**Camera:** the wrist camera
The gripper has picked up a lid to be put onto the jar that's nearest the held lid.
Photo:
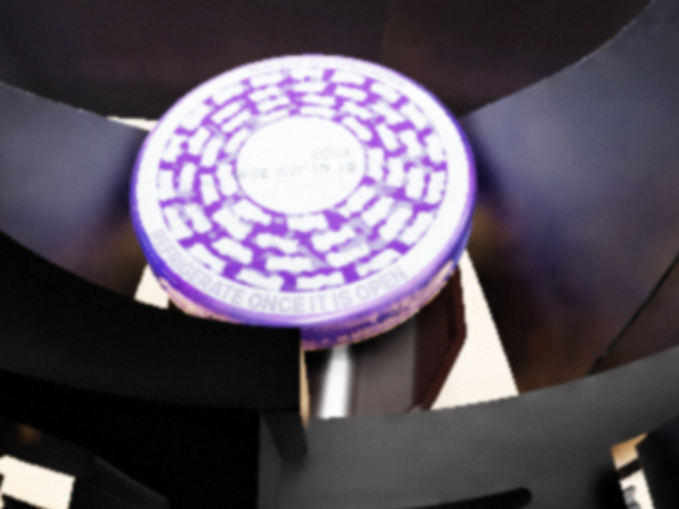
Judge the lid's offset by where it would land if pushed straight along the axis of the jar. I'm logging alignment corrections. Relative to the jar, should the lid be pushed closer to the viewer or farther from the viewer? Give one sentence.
It should be pushed closer to the viewer.

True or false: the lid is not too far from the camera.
False

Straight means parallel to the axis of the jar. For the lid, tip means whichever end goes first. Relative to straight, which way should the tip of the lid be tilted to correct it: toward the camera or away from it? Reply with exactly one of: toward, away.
away
